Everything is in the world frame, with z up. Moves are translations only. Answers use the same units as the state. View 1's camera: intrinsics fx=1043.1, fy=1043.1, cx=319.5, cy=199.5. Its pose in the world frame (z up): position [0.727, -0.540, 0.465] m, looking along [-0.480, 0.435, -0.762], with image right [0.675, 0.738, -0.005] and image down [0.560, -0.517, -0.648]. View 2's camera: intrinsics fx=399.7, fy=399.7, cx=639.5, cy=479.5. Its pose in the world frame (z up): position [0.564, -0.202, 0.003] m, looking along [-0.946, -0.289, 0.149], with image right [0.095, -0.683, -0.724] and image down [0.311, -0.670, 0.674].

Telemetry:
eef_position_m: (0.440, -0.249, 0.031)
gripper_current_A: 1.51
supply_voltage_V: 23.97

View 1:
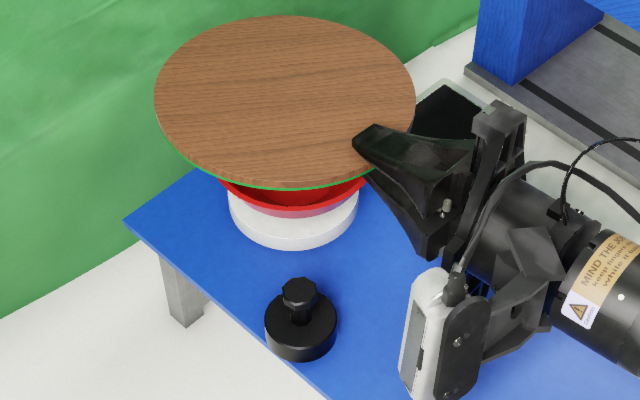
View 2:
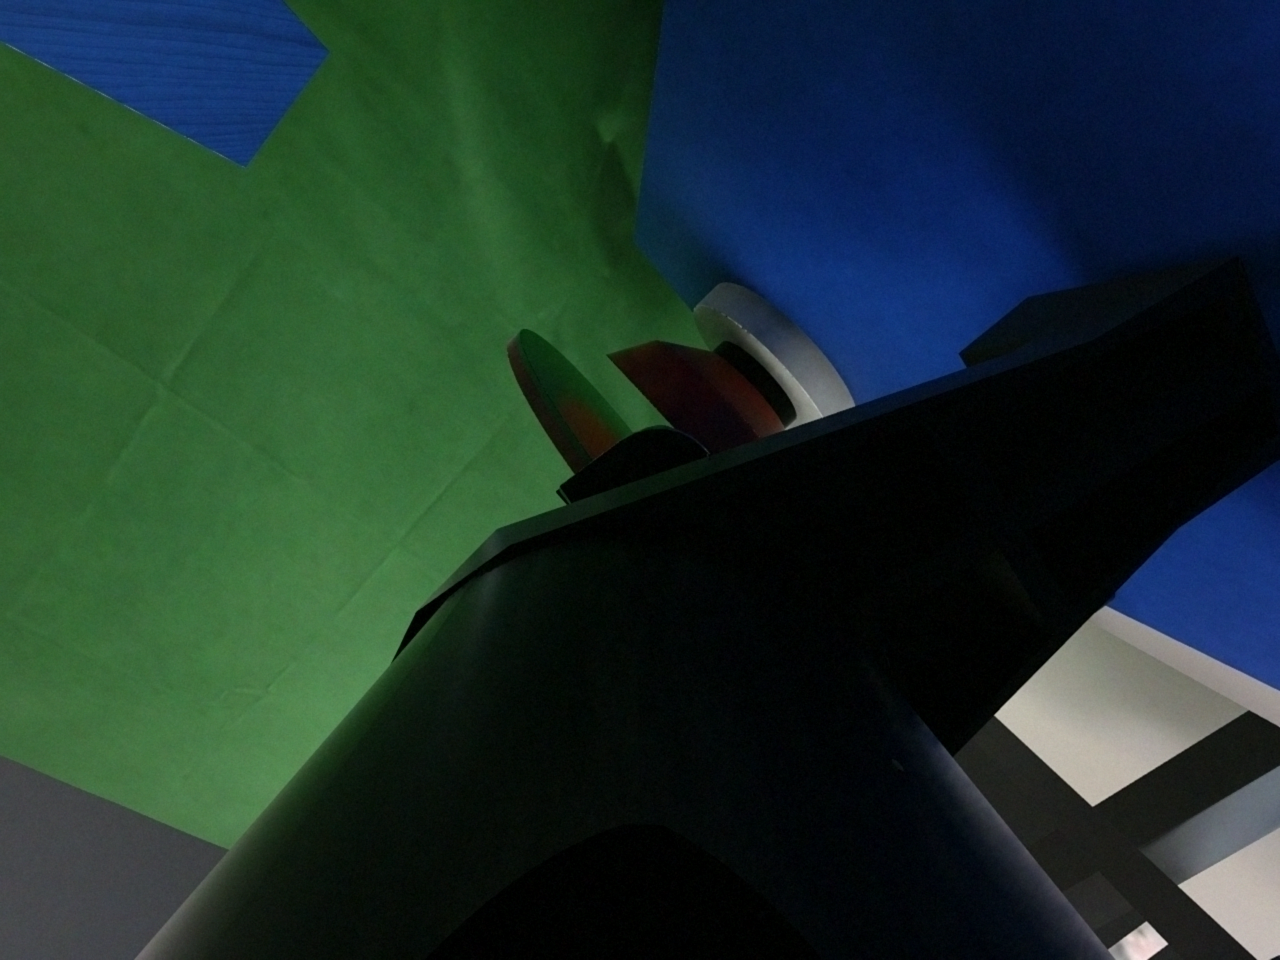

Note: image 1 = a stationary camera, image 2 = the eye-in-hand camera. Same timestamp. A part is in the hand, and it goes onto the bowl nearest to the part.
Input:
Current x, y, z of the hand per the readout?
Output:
(0.440, -0.249, 0.031)
